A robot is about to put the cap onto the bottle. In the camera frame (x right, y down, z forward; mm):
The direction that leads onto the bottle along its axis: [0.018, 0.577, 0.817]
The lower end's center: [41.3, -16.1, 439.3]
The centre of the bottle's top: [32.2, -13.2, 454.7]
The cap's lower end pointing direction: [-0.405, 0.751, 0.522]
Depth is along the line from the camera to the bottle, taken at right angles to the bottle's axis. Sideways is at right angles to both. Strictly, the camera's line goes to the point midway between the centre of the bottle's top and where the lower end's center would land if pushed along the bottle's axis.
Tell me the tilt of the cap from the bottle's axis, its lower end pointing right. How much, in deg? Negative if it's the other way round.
-23

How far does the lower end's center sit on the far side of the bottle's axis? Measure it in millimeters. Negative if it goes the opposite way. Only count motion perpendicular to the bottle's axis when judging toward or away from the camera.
-5.4

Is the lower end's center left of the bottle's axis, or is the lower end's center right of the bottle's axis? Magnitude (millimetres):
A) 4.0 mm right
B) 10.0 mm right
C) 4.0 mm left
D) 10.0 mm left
B

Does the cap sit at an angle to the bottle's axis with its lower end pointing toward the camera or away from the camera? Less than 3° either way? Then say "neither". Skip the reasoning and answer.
Toward
